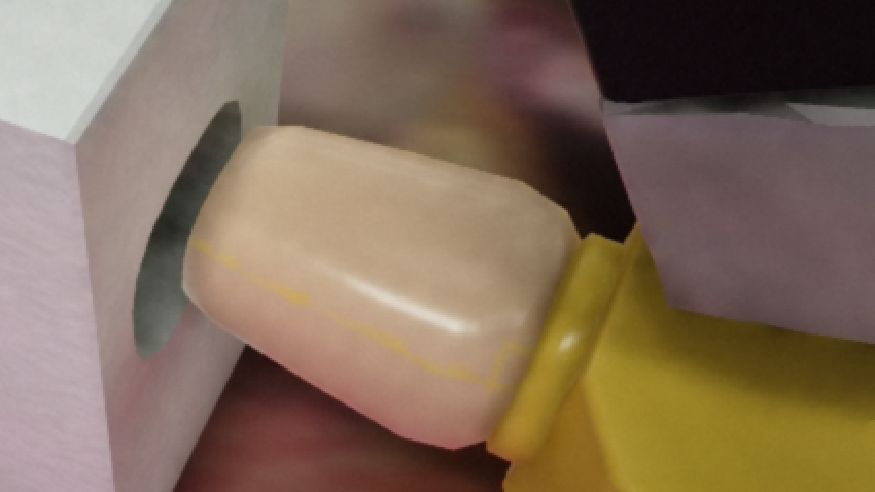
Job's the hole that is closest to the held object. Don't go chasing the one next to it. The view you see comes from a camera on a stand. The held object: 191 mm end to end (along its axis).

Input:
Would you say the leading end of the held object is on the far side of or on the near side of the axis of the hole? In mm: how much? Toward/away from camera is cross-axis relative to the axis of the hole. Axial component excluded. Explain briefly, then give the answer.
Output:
Leading end at (214, 207), hole at (190, 232)
Gap along the axis ≈ 0.8 mm
Pushed straight in, it lands at (207, 205)
Its miss has a component of 7.1 px to the far side
Scale that way ≈ 2.27 px/mm
Offset = 7.1 / 2.27 = 3.1 mm
Final answer: 3.1 mm to the far side
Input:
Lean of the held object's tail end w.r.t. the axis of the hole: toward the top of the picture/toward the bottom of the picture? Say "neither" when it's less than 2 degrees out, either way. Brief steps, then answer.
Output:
Leading end at (214, 207)
50 mm back along its center line: (682, 403)
If it were straight, that would be at (698, 369)
The difference has a component of 38.0 px toward the bottom of the picture
At about 10.51 px/mm, that's 38.0 / 10.51 = 3.6 mm
Its tail end leans asin(3.6 / 50) = 4° that way, so its leading end points toward the top of the picture
Final answer: Down
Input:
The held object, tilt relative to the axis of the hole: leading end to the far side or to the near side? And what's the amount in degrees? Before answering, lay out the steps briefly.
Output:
If it were straight, the held object would be seen about 76° from end-on
It's seen about 77° from end-on
Its tail end leans 77 - 76 = 1° to the far side, so its leading end points to the near side
Final answer: 1 degree to the near side
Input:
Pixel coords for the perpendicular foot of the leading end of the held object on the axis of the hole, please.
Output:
(197, 234)
